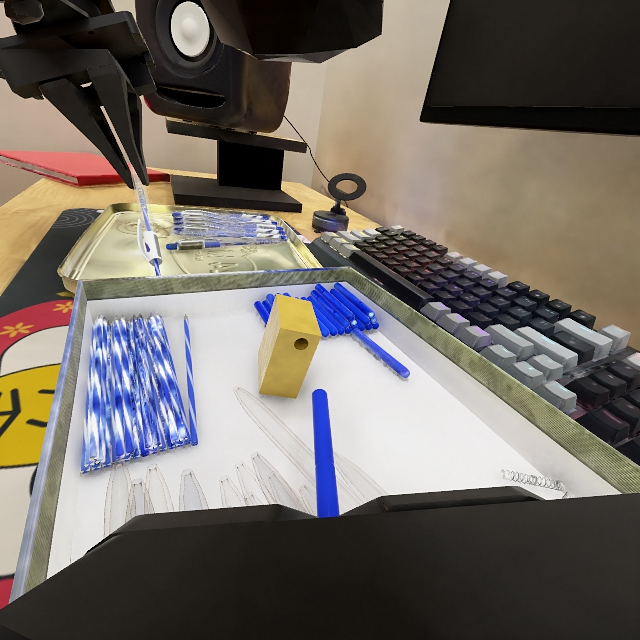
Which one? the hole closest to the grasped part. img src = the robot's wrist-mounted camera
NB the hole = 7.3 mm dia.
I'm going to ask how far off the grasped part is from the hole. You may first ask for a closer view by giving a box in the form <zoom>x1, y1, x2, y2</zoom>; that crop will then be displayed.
<zoom>250, 300, 410, 460</zoom>
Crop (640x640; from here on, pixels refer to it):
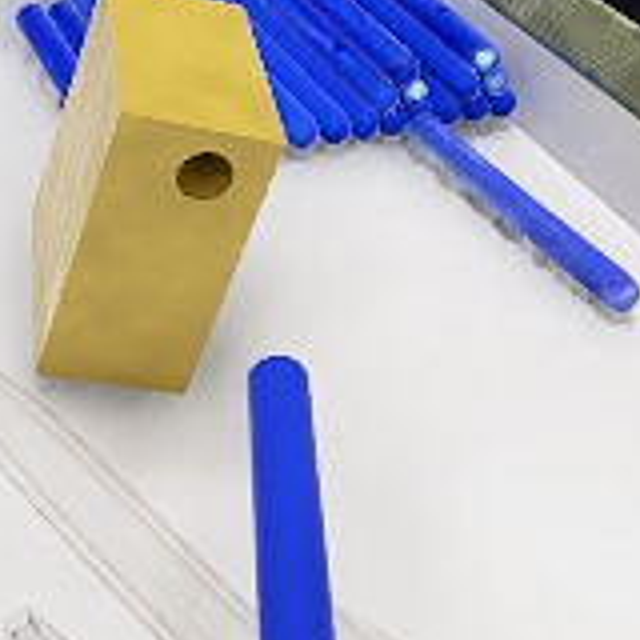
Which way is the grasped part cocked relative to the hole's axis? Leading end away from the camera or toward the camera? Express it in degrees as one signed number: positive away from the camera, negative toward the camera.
1
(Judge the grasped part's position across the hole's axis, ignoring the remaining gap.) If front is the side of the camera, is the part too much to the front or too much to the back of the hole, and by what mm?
Too much to the back, 2.3 mm.
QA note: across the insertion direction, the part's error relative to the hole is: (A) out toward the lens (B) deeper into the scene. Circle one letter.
B
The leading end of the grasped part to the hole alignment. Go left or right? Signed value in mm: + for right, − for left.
-3.0
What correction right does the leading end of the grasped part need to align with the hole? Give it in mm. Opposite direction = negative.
-3.0
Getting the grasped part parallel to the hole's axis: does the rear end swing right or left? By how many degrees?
Right, 7 degrees
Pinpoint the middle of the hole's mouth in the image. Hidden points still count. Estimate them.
[205, 176]
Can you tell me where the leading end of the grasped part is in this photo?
[277, 376]
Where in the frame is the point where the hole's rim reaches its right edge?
[233, 170]
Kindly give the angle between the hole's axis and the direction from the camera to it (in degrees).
36 degrees
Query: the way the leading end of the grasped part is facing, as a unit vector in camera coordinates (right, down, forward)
[-0.05, -0.51, 0.86]
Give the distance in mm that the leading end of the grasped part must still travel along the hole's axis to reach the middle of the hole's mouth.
34.6 mm
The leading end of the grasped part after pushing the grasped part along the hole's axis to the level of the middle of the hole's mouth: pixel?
[231, 185]
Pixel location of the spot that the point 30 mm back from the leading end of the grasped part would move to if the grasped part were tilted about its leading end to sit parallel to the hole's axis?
[336, 622]
